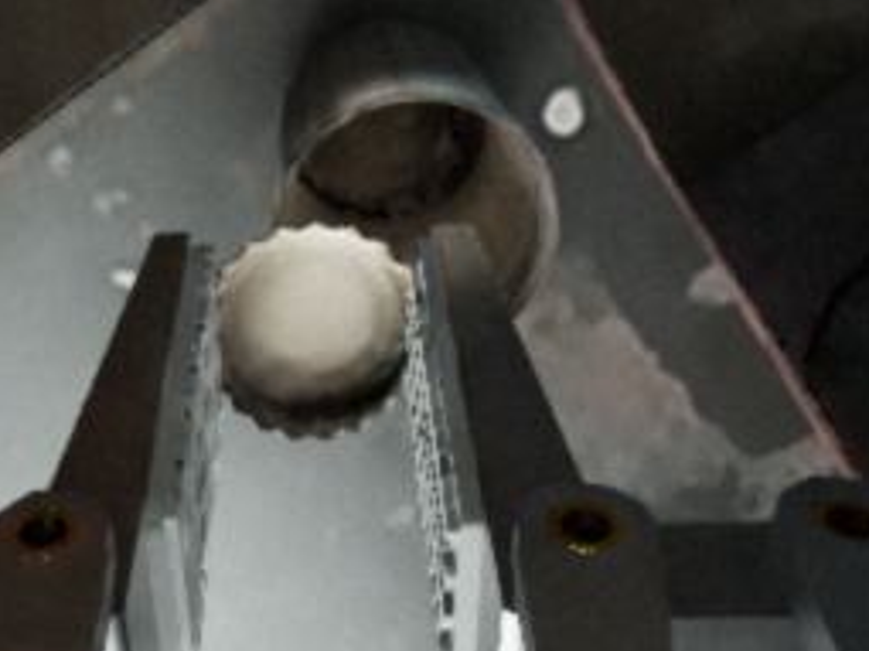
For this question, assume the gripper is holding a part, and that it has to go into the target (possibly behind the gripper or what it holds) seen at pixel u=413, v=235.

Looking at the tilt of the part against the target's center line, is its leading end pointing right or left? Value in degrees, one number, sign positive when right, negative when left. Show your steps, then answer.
Leading end at [313, 319]
10 mm back along its center line: [313, 348]
If it were straight, that would be at [315, 353]
The difference has a component of 1.1 px left
At about 8.19 px/mm, that's 1.1 / 8.19 = 0.1 mm
Its tail end leans asin(0.1 / 10) = 1° that way, so its leading end points right
=> 1

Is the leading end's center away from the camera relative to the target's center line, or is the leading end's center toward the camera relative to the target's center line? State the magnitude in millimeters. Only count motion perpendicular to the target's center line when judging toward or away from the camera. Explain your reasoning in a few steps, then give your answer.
Leading end at [313, 319], target at [413, 235]
Gap along the axis ≈ 7.9 mm
Pushed straight in, it lands at [312, 295]
Its miss has a component of 43.0 px away from the camera
Scale that way ≈ 6.94 px/mm
Offset = 43.0 / 6.94 = 6.2 mm
=> Away, 6.2 mm

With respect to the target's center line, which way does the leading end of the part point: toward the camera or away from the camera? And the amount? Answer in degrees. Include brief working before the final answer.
Leading end at [313, 319]
10 mm back along its center line: [313, 348]
If it were straight, that would be at [315, 353]
The difference has a component of 5.3 px toward the camera
At about 7.36 px/mm, that's 5.3 / 7.36 = 0.7 mm
Its tail end leans asin(0.7 / 10) = 4° that way, so its leading end points away from the camera
=> Away, 4°
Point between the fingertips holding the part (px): [313, 321]
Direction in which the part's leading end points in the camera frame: [0.06, -0.40, 0.92]
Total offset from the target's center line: 15.7 mm
